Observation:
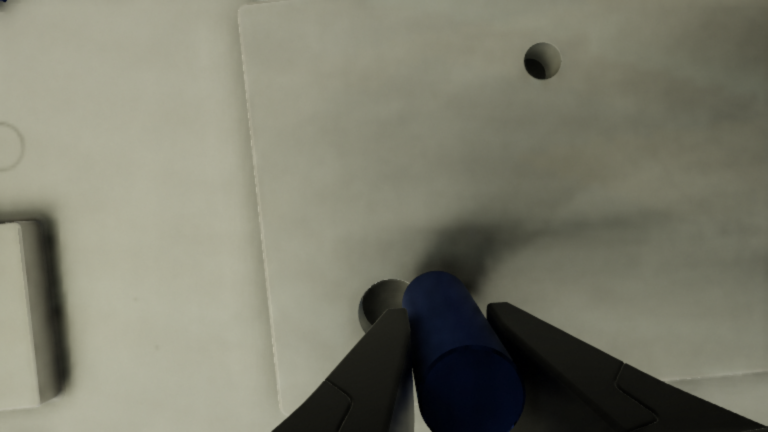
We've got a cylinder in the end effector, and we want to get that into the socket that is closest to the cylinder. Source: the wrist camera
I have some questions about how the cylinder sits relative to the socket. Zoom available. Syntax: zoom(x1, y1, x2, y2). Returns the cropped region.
zoom(320, 142, 610, 432)
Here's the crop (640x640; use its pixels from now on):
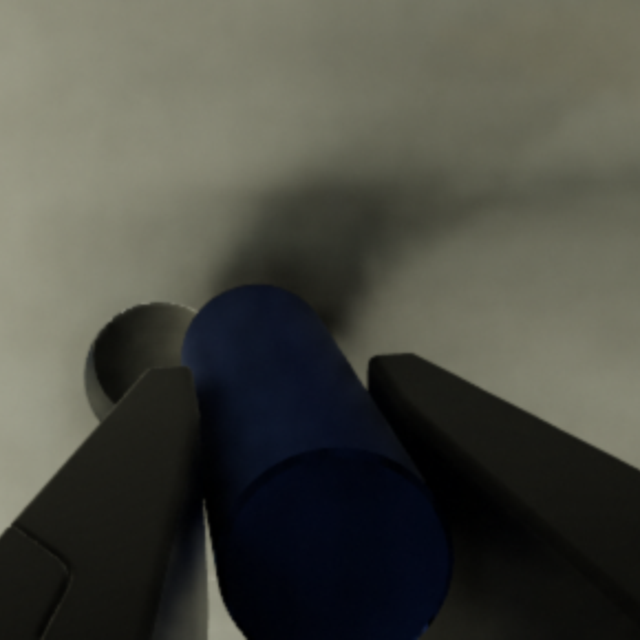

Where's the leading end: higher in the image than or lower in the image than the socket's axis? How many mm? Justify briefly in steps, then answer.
Leading end at (255, 356), socket at (159, 376)
Gap along the axis ≈ 4.7 mm
Pushed straight in, it lands at (252, 349)
Its miss has a component of 27.8 px toward the top of the picture
Scale that way ≈ 8.79 px/mm
Offset = 27.8 / 8.79 = 3.2 mm
So: Higher, 3.2 mm

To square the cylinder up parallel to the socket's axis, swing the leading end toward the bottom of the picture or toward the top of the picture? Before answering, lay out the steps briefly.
Leading end at (255, 356)
30 mm back along its center line: (295, 460)
If it were straight, that would be at (281, 417)
The difference has a component of 42.7 px toward the bottom of the picture
At about 11.85 px/mm, that's 42.7 / 11.85 = 3.6 mm
Its tail end leans asin(3.6 / 30) = 7° that way, so its leading end points toward the top of the picture
So: Down

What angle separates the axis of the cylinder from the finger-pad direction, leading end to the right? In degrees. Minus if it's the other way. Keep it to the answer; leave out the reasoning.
-1

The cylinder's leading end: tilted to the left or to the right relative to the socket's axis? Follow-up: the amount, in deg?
Left, 2°

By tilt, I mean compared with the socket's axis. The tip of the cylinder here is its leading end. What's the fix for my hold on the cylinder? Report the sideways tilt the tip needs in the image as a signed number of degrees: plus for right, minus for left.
2°

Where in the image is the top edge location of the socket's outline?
(159, 302)

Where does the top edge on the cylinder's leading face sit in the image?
(256, 282)

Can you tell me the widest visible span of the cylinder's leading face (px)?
150 px

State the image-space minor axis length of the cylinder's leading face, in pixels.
144 px

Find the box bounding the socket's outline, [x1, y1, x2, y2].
[85, 302, 233, 450]

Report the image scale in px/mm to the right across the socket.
8.8

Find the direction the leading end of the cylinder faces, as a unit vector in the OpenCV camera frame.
[-0.02, -0.13, 0.99]

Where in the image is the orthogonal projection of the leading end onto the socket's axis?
(159, 384)

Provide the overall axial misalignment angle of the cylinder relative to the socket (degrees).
7°
